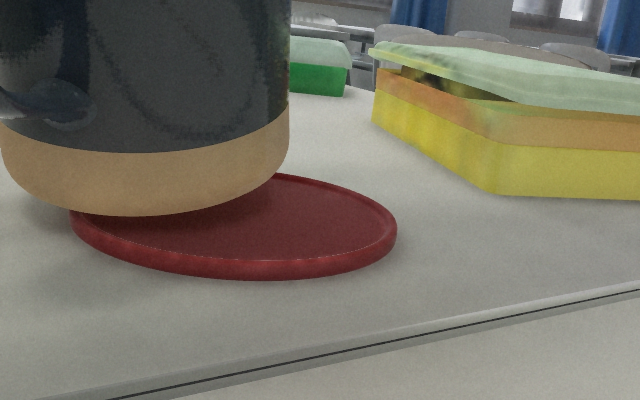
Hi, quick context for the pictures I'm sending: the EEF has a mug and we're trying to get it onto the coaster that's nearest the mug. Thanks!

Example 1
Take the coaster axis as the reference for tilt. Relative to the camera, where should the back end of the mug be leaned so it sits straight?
Away from the camera
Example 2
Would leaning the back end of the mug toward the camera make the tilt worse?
Yes
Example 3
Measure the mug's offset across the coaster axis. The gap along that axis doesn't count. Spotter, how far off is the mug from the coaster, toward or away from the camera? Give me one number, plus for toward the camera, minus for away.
-11.2 mm
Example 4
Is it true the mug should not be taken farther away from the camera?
Yes
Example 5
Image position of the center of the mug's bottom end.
(152, 158)
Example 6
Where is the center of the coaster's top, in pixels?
(238, 204)
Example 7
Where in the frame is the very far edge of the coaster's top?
(232, 167)
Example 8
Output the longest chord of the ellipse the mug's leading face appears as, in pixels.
269
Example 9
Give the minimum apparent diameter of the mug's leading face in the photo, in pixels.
107
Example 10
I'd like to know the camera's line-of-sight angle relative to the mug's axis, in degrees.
66
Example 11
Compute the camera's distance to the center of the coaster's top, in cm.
20.2 cm
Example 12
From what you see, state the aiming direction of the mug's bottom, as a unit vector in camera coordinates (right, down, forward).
[-0.04, 0.89, 0.46]
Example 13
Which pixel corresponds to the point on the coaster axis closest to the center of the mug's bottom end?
(240, 172)
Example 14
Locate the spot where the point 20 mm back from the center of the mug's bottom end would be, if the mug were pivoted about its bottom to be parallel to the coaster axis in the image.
(155, 88)
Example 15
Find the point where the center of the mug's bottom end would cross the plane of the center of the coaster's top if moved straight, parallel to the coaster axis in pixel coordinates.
(151, 189)
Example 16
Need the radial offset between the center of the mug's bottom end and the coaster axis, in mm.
27.0
